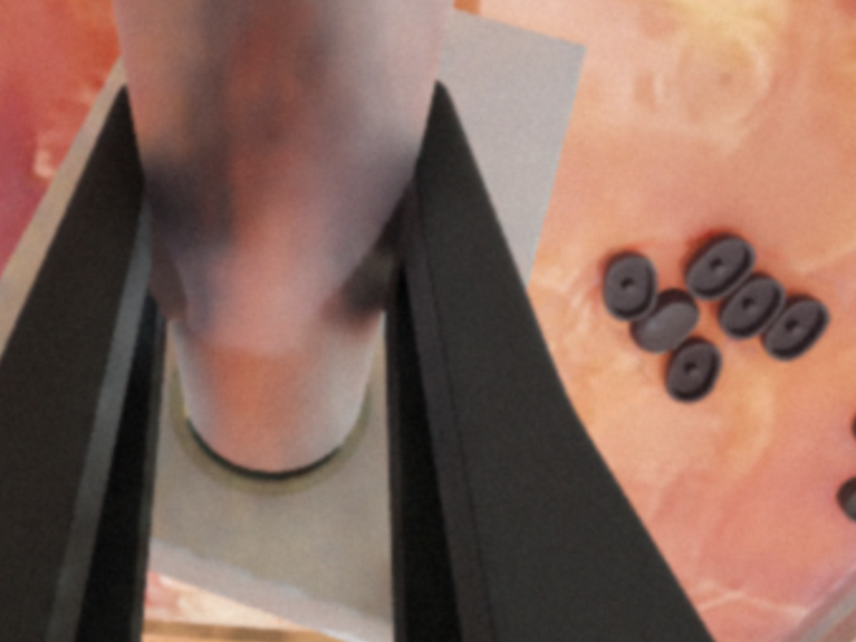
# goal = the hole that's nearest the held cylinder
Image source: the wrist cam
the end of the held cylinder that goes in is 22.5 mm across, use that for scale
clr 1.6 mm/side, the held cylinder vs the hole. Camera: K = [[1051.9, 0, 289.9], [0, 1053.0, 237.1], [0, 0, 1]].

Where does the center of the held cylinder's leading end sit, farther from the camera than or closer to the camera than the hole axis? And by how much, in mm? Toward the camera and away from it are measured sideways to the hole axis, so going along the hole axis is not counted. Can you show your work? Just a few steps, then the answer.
Leading end at (273, 383), hole at (270, 396)
Gap along the axis ≈ 24.7 mm
Pushed straight in, it lands at (267, 446)
Its miss has a component of 50.0 px closer to the camera
Scale that way ≈ 6.5 px/mm
Offset = 50.0 / 6.5 = 7.7 mm
Answer: Closer, 7.7 mm

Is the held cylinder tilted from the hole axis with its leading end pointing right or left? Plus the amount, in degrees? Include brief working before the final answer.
Leading end at (273, 383)
50 mm back along its center line: (278, 159)
If it were straight, that would be at (294, 161)
The difference has a component of 15.2 px left
At about 11.94 px/mm, that's 15.2 / 11.94 = 1.3 mm
Its back end leans asin(1.3 / 50) = 1° that way, so its leading end points right
Answer: Right, 1°

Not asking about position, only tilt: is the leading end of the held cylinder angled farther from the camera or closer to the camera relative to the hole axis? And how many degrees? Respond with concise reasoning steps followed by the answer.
If it were straight, the held cylinder would be seen about 22° from end-on
It's seen about 22° from end-on
Its back end leans 22 - 22 = 0°
Answer: 0°

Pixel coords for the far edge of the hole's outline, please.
(277, 318)

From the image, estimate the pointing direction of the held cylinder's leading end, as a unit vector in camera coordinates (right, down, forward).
[-0.02, 0.49, 0.87]

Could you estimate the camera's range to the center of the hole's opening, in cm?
15.9 cm
